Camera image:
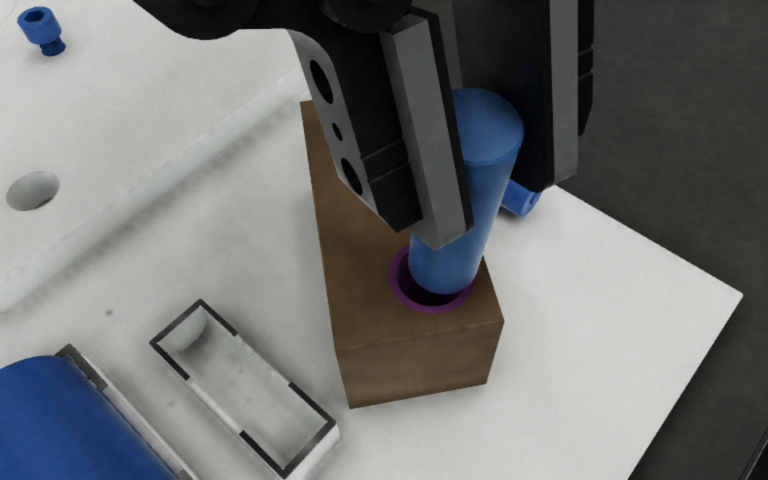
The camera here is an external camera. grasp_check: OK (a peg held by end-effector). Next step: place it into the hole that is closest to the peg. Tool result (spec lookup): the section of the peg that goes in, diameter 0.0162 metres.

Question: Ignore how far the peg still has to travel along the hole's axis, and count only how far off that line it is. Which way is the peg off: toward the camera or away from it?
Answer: Away from the camera, 0.6 mm.

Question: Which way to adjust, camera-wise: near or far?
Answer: Near.

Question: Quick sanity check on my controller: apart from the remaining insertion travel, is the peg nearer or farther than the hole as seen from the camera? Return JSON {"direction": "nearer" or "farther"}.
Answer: {"direction": "farther"}

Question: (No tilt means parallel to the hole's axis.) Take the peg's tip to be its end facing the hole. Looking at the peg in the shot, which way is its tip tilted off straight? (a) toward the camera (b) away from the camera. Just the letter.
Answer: b

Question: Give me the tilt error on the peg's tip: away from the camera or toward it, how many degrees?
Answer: Away from the camera, 4.6°

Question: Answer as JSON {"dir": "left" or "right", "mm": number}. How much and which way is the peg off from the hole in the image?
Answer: {"dir": "right", "mm": 2.3}

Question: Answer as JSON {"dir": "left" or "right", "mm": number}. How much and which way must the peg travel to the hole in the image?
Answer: {"dir": "left", "mm": 2.3}

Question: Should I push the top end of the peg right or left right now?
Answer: Left

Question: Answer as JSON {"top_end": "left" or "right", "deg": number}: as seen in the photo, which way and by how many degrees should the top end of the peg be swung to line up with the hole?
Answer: {"top_end": "left", "deg": 3.3}
